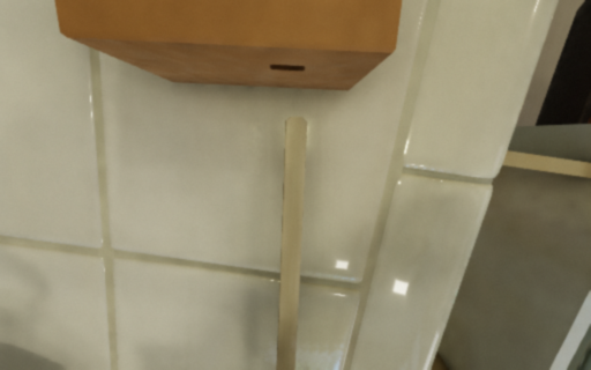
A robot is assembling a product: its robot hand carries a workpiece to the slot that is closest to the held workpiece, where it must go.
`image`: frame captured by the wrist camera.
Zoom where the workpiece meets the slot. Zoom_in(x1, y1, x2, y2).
zoom_in(190, 0, 410, 220)
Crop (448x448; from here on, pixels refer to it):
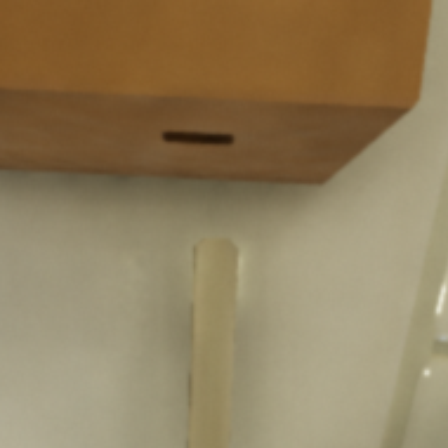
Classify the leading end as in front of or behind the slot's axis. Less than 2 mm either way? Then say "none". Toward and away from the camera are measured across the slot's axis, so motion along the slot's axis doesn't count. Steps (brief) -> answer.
Leading end at (216, 238), slot at (198, 138)
Gap along the axis ≈ 10.7 mm
Pushed straight in, it lands at (221, 139)
Its miss has a component of 0.2 px away from the viewer
Scale that way ≈ 2.58 px/mm
Offset = 0.2 / 2.58 = 0.1 mm
Final answer: none
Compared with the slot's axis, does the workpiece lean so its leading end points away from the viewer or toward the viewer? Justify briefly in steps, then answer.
Leading end at (216, 238)
20 mm back along its center line: (208, 404)
If it were straight, that would be at (209, 401)
The difference has a component of 3.9 px toward the viewer
At about 2.21 px/mm, that's 3.9 / 2.21 = 1.8 mm
Its rear end leans asin(1.8 / 20) = 5° that way, so its leading end points away from the viewer
Final answer: away
